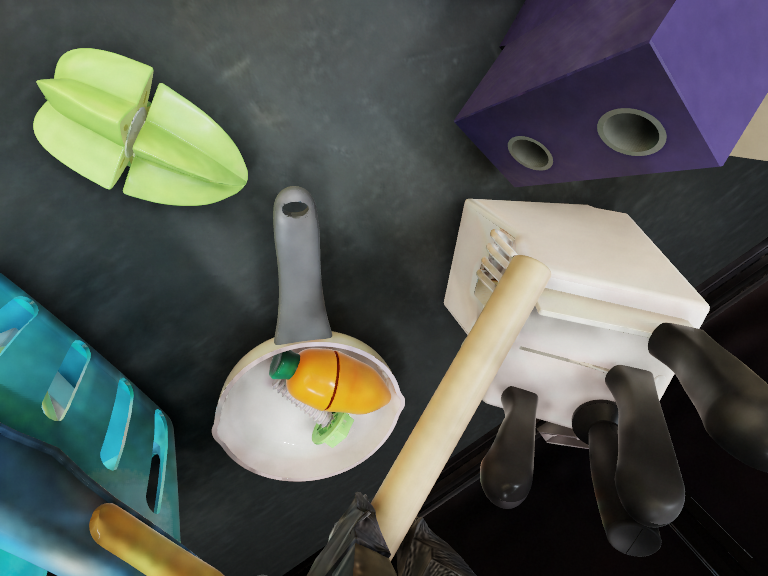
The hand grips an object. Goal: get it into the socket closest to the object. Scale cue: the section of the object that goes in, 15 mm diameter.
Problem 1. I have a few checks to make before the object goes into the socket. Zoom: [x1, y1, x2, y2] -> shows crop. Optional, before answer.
[348, 40, 768, 460]
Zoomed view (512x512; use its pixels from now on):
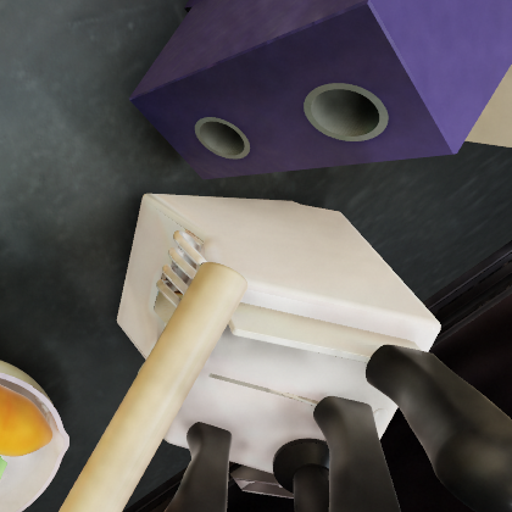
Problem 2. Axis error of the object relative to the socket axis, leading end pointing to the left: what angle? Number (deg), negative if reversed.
+3
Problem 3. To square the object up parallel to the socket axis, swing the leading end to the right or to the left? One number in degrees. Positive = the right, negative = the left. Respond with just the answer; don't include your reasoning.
+3
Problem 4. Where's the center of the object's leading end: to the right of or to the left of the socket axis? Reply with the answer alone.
left
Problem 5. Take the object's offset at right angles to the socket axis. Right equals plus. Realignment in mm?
3.6 mm
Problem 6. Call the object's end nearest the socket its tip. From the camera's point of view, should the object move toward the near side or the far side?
Toward the near side.
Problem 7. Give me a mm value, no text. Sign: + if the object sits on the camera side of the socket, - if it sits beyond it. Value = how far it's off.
-6.0
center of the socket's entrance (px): (343, 113)
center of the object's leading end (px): (225, 273)
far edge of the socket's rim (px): (331, 132)
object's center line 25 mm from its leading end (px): (184, 346)
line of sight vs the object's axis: 71°
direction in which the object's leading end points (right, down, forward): [0.51, -0.85, 0.10]
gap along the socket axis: 56.8 mm
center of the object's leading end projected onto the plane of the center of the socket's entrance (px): (324, 121)
